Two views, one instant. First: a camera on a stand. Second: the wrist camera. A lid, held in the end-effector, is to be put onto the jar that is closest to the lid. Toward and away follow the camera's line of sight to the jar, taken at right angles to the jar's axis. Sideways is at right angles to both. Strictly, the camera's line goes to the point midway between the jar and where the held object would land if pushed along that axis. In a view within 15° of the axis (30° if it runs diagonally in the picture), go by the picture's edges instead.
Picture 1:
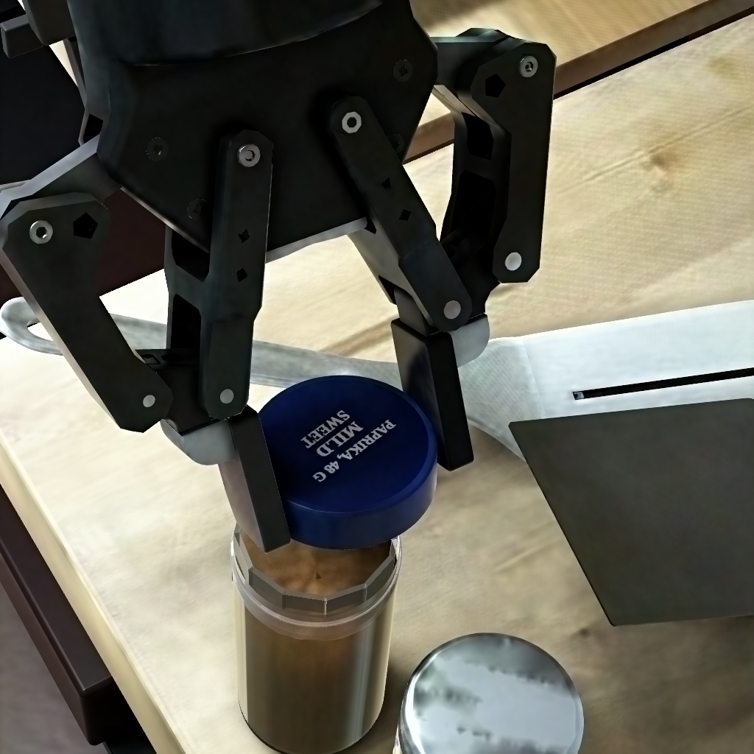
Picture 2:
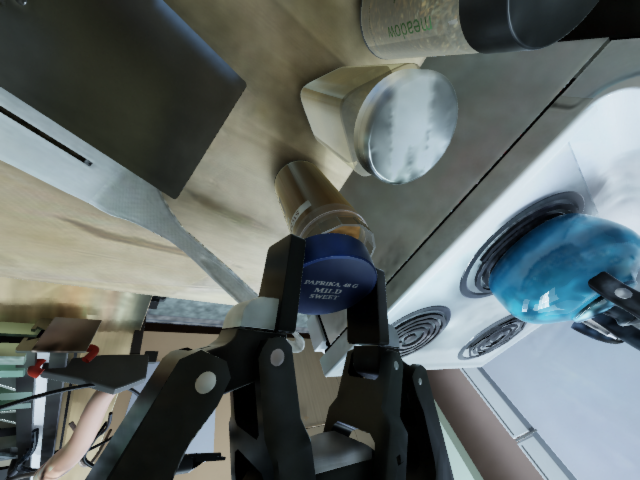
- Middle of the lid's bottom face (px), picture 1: (342, 476)
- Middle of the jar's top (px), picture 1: (317, 526)
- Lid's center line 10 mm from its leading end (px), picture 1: (342, 450)
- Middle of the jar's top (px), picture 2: (341, 255)
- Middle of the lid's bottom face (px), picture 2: (323, 268)
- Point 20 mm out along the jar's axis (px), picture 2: (356, 281)
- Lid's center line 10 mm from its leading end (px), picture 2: (327, 283)
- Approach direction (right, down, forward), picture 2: [-0.30, -0.58, 0.76]
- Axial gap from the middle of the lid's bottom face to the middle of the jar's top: 6.9 mm
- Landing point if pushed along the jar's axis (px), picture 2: (319, 259)
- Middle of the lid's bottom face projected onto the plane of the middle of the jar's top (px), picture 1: (341, 490)

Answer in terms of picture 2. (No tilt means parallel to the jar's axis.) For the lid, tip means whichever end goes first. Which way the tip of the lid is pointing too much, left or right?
It points too much to the right.

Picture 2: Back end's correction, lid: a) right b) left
a

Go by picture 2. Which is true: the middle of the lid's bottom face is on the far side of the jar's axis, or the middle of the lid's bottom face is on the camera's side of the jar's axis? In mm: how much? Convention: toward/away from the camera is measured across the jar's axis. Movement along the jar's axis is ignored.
Camera's side, 5.3 mm

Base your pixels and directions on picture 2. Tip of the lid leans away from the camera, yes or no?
No

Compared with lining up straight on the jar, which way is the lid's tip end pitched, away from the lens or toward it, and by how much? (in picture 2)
Toward the lens, 3°

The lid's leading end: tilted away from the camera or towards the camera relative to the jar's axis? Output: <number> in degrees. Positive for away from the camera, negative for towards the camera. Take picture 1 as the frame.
-9

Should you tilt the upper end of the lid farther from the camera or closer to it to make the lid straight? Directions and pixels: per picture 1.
closer
